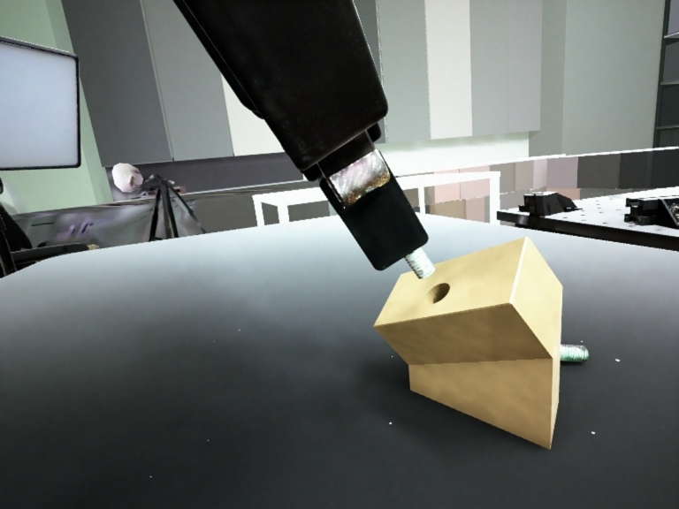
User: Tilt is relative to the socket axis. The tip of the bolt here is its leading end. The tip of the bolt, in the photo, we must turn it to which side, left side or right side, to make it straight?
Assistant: right
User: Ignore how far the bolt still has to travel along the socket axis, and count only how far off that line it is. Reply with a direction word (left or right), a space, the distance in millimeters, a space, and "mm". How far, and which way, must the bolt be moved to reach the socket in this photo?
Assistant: left 1.9 mm
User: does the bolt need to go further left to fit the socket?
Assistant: yes
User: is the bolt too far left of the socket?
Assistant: no
